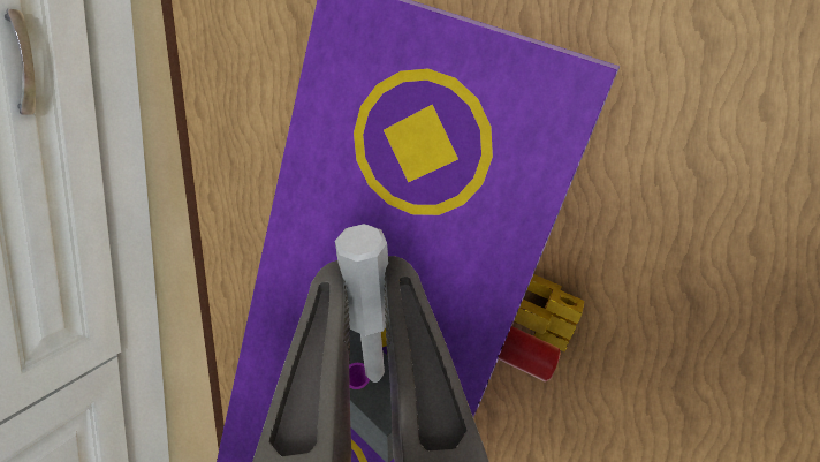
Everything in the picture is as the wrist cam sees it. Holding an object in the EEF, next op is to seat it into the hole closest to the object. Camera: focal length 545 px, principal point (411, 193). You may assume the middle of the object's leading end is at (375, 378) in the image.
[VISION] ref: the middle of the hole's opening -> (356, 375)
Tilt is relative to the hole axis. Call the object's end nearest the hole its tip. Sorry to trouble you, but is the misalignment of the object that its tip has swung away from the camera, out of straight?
No
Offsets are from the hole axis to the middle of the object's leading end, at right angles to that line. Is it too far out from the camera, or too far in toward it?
Too far in toward the camera, 6.4 mm.
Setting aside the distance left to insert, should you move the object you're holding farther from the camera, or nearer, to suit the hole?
Farther
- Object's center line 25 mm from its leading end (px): (370, 331)
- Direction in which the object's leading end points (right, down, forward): [0.02, 0.76, 0.65]
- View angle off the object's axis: 31.2°
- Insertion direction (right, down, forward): [-0.03, 0.62, 0.79]
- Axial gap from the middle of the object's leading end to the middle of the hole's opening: 13.0 mm
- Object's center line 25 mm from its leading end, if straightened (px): (373, 347)
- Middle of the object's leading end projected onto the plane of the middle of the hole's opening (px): (376, 391)
